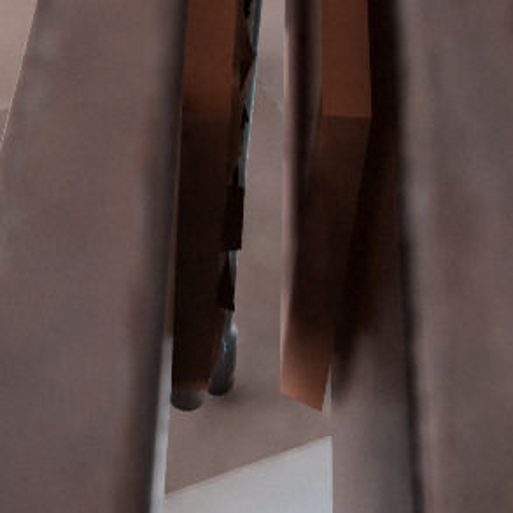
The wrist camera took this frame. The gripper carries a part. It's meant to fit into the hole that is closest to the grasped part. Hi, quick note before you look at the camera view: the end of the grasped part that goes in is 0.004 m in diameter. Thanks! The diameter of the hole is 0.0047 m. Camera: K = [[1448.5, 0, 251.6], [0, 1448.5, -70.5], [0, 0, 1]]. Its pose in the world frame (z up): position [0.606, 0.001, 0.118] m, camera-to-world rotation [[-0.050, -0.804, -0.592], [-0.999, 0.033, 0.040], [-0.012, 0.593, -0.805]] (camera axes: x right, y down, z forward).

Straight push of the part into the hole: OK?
Not yet. Tilt the part's back end 10 degrees farther from the camera, pivoting on its leading end. Shift the part 3.5 mm left and 1.5 mm closer to the camera. Then guide it straight in.
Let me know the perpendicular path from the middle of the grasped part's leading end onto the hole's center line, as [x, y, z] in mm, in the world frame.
[0.5, 3.5, 1.4]
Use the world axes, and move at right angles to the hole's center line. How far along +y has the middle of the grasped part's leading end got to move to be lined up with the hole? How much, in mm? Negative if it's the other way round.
+3.5
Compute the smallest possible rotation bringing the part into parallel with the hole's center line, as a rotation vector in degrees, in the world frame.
[1, 10, -1]
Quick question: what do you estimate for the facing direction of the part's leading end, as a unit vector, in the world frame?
[-0.98, 0.11, -0.17]
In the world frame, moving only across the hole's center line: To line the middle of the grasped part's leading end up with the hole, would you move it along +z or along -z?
+z
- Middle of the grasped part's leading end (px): (217, 386)
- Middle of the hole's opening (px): (186, 394)
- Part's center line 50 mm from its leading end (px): (238, 140)
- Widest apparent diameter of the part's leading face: 31 px
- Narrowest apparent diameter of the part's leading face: 29 px
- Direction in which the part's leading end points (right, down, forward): [-0.06, 0.69, 0.72]
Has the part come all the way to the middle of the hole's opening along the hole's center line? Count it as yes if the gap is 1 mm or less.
Yes
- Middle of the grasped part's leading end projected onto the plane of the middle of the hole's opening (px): (217, 386)
